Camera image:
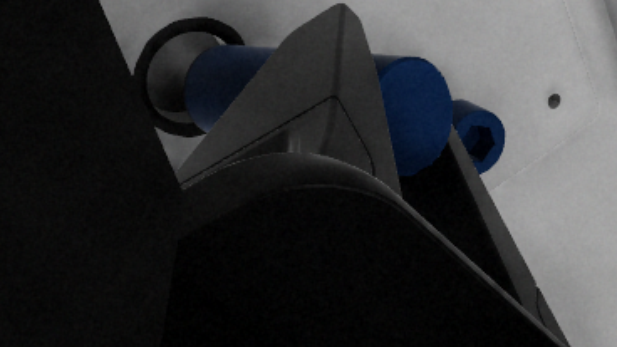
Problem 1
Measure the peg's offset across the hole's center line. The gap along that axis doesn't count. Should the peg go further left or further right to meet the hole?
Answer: left
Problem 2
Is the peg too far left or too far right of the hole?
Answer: right
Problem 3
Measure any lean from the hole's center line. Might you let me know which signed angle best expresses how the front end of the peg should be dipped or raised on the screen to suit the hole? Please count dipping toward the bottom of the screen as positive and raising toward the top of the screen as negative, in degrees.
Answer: -9°
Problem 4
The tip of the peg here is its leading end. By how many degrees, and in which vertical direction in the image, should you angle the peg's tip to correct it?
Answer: 9° up
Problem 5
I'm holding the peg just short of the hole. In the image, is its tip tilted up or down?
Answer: Down
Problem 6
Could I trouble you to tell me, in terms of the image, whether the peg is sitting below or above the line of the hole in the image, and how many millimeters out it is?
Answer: Below, 1 mm
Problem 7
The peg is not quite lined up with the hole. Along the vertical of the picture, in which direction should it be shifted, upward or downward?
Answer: Upward
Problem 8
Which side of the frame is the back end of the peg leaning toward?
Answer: Right
